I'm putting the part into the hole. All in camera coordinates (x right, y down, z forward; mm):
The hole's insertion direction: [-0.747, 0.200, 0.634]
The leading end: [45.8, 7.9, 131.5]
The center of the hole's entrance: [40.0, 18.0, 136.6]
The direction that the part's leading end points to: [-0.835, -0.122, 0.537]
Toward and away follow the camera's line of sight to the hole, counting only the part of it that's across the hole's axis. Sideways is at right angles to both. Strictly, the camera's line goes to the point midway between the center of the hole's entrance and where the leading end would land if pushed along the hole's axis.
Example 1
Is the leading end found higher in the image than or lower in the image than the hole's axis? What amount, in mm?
8.4 mm higher
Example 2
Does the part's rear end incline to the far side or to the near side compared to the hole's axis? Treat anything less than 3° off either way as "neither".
far side
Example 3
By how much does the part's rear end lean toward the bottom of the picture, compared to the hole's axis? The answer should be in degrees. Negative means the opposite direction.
18.3
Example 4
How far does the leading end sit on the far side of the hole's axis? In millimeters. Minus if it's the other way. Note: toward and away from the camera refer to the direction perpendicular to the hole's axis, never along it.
-0.3
